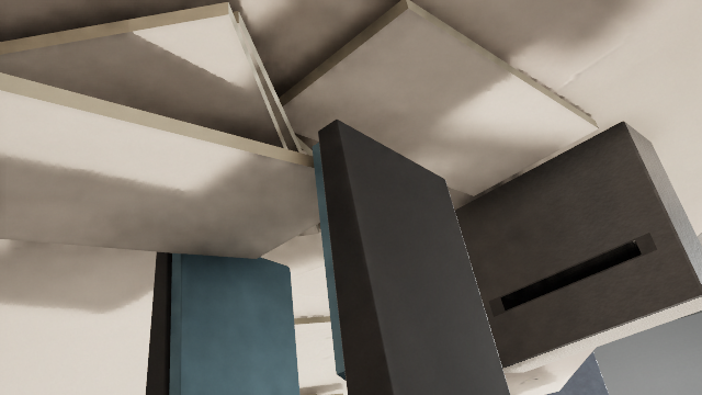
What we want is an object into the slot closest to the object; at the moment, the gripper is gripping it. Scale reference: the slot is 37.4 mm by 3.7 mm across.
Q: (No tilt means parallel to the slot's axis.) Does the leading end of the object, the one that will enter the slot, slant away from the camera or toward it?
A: away
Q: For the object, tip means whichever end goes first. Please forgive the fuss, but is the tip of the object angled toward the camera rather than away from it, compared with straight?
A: No
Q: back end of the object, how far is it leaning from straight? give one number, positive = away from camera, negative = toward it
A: -3°
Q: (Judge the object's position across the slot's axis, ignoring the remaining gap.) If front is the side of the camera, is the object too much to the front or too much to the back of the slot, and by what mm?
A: Too much to the back, 24 mm.
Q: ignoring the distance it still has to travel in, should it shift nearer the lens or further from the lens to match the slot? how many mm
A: nearer the lens, 24 mm
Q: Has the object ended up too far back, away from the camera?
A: Yes
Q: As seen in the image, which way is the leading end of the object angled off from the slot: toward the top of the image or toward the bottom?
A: top
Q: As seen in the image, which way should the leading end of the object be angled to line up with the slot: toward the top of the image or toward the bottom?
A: bottom
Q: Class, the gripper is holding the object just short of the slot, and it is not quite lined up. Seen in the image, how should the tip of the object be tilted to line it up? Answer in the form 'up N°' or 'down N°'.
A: down 2°
